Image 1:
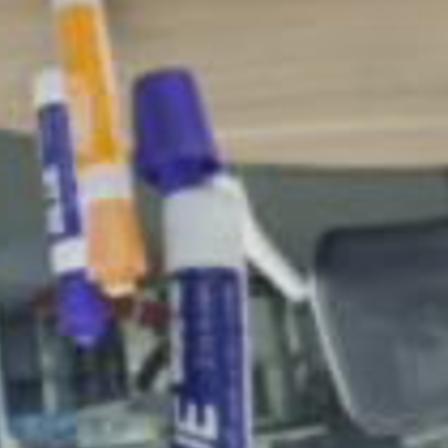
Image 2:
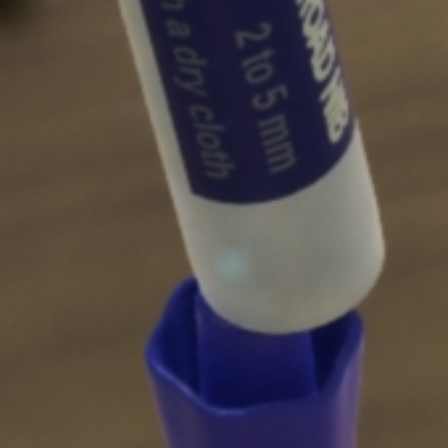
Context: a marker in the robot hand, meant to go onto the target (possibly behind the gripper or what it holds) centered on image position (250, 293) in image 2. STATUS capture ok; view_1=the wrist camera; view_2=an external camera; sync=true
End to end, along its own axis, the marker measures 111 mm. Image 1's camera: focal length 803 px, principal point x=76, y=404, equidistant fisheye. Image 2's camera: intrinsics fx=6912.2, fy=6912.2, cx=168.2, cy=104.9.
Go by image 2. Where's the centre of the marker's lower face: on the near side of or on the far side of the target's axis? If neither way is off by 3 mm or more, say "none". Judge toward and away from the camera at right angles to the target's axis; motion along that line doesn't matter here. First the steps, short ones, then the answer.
Image 2: leading end at x=291, y=262, target at x=250, y=293
Image 1: leading end at x=202, y=201, target at x=183, y=195
Let g be the gap along the axis, d the offset away from image 2's camera, and s the offset to the right in image 2
s ≈ 3.8 mm
In image 2 it looks 2.5 mm out along the axis: 0.69 g + 0.73 d = 2.5
In image 1 it looks 2.1 mm out along the axis: 0.94 g - 0.34 d + 0.12 s = 2.1
Solving: g = 2.2 mm, d = 1.3 mm
Answer: none

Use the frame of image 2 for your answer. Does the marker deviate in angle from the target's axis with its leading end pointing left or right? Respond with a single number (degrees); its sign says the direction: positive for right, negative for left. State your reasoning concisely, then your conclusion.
Leading end at x=291, y=262
30 mm back along its center line: x=231, y=33
If it were straight, that would be at x=274, y=24
The difference has a component of 43.0 px left
At about 11.6 px/mm, that's 43.0 / 11.6 = 3.7 mm
Its rear end leans asin(3.7 / 30) = 7° that way, so its leading end points right
Answer: +7

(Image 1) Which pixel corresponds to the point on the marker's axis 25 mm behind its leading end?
x=206, y=311

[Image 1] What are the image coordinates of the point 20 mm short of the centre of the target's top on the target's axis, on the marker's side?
x=197, y=281

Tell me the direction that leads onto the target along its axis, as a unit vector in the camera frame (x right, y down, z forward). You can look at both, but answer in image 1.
[-0.12, -0.98, 0.12]

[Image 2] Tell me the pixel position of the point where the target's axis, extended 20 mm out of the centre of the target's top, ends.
x=238, y=137

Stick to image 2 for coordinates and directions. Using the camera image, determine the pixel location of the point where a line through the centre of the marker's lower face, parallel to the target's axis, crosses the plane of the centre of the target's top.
x=292, y=279

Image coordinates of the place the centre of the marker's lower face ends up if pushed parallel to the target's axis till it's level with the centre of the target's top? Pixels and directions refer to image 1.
x=200, y=192
